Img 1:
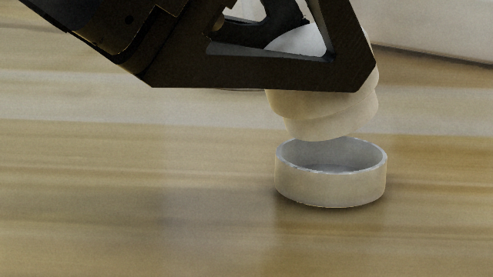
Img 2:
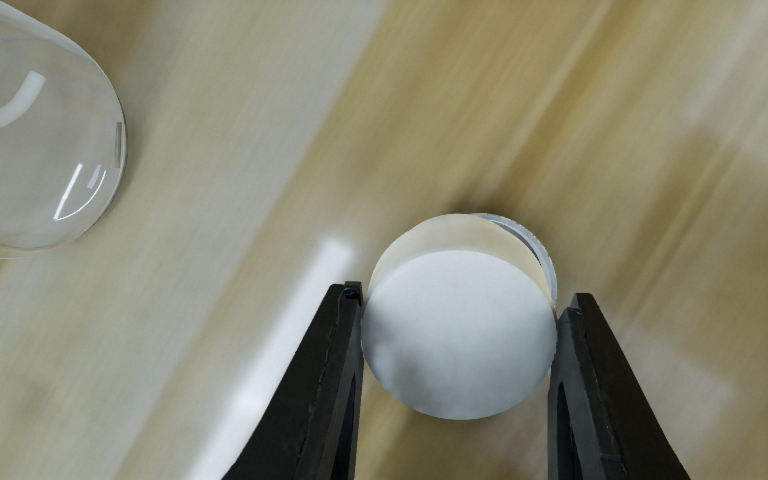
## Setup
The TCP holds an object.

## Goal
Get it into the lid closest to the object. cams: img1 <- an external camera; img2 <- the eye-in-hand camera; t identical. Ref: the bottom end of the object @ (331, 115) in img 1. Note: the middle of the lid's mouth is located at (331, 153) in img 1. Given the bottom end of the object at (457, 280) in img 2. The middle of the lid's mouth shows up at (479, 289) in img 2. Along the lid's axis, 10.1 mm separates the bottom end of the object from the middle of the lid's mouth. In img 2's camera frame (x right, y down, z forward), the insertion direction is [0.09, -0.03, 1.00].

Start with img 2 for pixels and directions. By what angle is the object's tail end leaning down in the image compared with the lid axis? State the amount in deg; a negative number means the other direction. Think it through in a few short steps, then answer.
Leading end at (457, 280)
20 mm back along its center line: (457, 329)
If it were straight, that would be at (460, 290)
The difference has a component of 39.5 px down in the image
At about 5.73 px/mm, that's 39.5 / 5.73 = 6.9 mm
Its tail end leans asin(6.9 / 20) = 20° that way, so its leading end points up in the image
Answer: 20

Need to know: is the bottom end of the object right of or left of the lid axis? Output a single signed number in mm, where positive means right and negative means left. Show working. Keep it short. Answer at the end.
Leading end at (457, 280), lid at (479, 289)
Gap along the axis ≈ 10.1 mm
Pushed straight in, it lands at (456, 276)
Its miss has a component of 23.4 px left
Scale that way ≈ 4.57 px/mm
Offset = 23.4 / 4.57 = 5.1 mm
Answer: -5.1

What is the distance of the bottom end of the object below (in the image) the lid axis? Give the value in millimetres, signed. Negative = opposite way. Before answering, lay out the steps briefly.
Leading end at (457, 280), lid at (479, 289)
Gap along the axis ≈ 10.1 mm
Pushed straight in, it lands at (456, 276)
Its miss has a component of 13.2 px up in the image
Scale that way ≈ 4.53 px/mm
Offset = 13.2 / 4.53 = 2.9 mm
Answer: -2.9

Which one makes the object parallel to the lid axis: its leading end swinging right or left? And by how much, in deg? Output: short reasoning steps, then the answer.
Leading end at (457, 280)
20 mm back along its center line: (457, 329)
If it were straight, that would be at (460, 290)
The difference has a component of 2.6 px left
At about 5.78 px/mm, that's 2.6 / 5.78 = 0.4 mm
Its tail end leans asin(0.4 / 20) = 1° that way, so its leading end points right
Answer: 1 degree left
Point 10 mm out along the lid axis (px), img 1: (332, 122)
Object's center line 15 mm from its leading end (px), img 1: (319, 72)
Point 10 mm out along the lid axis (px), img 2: (482, 294)
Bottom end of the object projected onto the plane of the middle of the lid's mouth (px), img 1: (330, 146)

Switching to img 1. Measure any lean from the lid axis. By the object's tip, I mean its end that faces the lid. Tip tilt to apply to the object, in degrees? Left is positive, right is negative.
+17°
